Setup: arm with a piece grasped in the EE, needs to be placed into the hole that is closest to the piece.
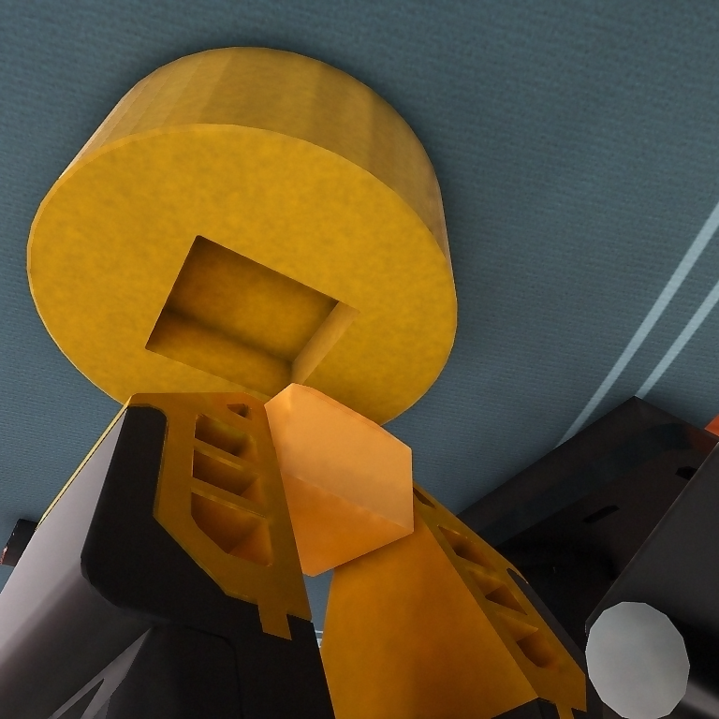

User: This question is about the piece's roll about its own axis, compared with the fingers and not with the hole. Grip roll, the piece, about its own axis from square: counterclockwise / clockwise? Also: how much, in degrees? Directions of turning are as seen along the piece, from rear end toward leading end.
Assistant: Clockwise, 3 degrees

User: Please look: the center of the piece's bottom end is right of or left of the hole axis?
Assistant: Right

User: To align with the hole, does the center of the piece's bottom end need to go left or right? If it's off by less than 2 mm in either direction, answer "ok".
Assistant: Left

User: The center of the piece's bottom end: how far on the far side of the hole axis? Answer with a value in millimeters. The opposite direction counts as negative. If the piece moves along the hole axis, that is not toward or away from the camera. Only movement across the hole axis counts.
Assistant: 12.5

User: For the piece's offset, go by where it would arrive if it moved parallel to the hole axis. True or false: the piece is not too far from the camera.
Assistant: False

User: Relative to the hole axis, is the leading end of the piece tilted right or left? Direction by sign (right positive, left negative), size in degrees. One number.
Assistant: 1

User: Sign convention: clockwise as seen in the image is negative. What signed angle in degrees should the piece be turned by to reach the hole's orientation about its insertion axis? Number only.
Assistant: 10

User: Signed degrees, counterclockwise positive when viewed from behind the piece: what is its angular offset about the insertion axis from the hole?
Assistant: -10
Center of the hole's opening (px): (248, 330)
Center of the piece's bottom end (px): (310, 431)
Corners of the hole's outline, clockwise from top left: (197, 234), (361, 311), (286, 403), (144, 348)
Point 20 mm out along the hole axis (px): (232, 398)
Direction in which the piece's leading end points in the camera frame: [0.04, -0.74, 0.68]
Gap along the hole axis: 16.0 mm
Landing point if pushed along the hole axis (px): (315, 378)
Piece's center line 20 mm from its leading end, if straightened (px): (301, 511)
